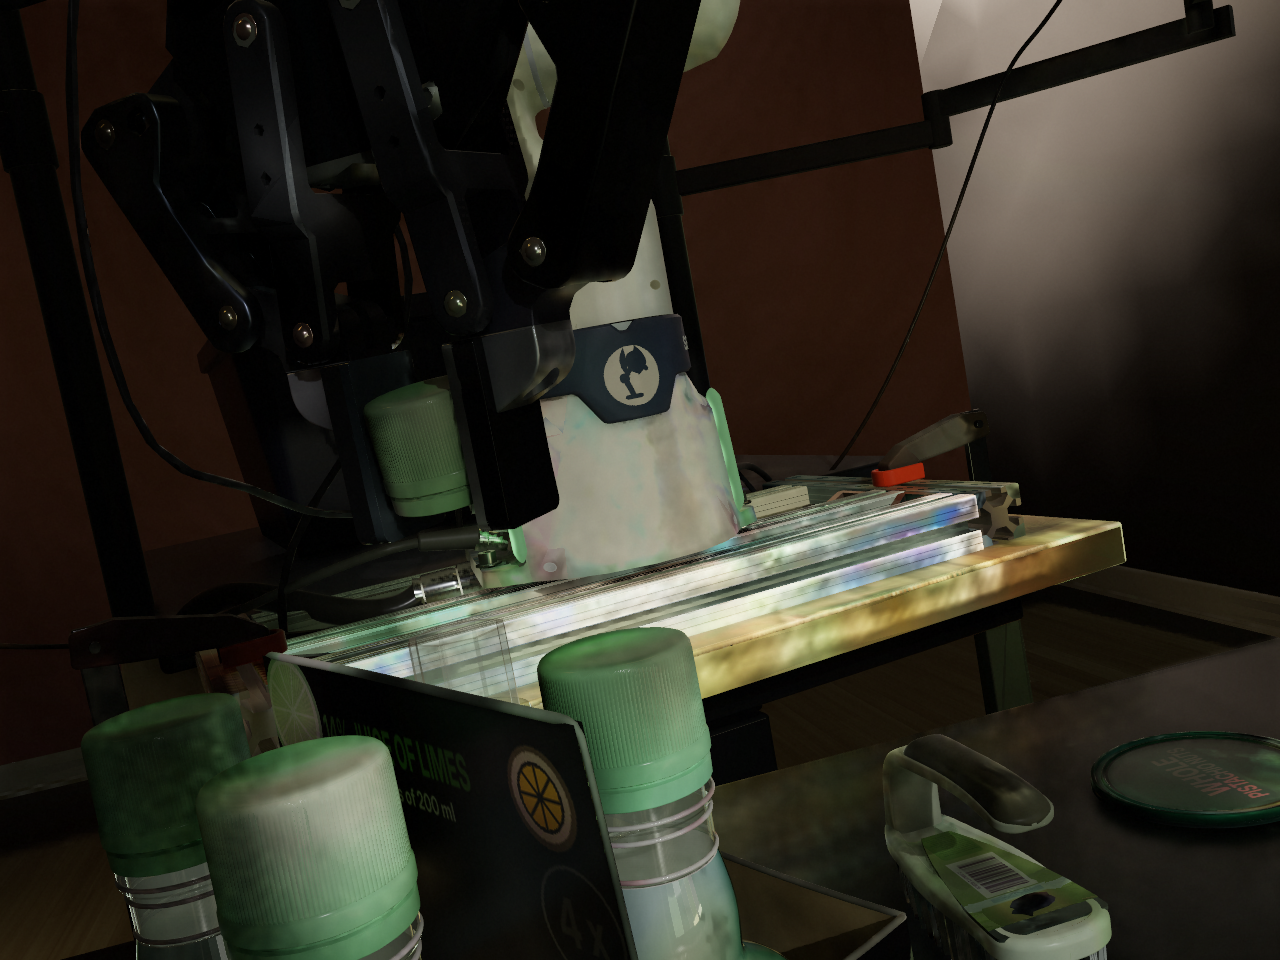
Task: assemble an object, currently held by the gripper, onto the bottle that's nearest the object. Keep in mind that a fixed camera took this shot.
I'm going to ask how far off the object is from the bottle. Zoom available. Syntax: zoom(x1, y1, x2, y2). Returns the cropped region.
zoom(260, 250, 670, 660)
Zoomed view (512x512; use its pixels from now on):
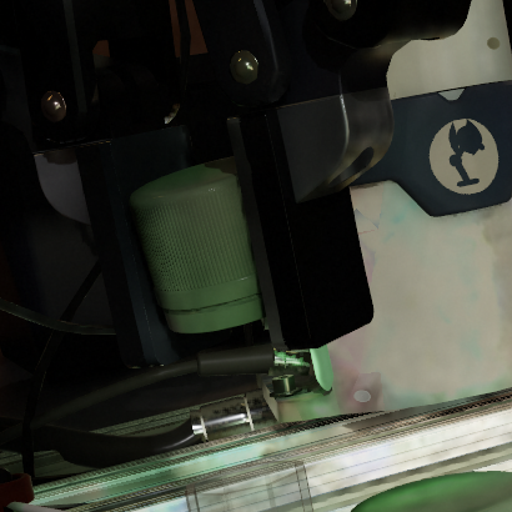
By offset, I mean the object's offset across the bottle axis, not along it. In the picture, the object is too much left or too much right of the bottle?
Too much right
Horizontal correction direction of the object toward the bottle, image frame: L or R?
L
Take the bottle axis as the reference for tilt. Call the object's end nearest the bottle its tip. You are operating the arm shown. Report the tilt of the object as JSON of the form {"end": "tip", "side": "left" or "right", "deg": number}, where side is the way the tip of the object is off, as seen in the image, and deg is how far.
{"end": "tip", "side": "right", "deg": 6}
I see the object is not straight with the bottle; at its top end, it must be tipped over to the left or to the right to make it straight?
It must be tipped to the right.
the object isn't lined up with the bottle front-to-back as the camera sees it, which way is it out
back, away from the camera
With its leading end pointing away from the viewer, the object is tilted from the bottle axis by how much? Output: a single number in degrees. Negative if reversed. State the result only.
9
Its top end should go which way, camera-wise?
Away from the camera.
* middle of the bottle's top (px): [245, 477]
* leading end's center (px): [242, 305]
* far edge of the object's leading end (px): [237, 288]
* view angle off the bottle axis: 78°
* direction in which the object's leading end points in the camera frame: [0.24, 0.93, 0.27]
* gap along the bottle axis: 27 mm
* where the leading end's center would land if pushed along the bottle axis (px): [273, 461]
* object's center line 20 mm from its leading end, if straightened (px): [219, 186]
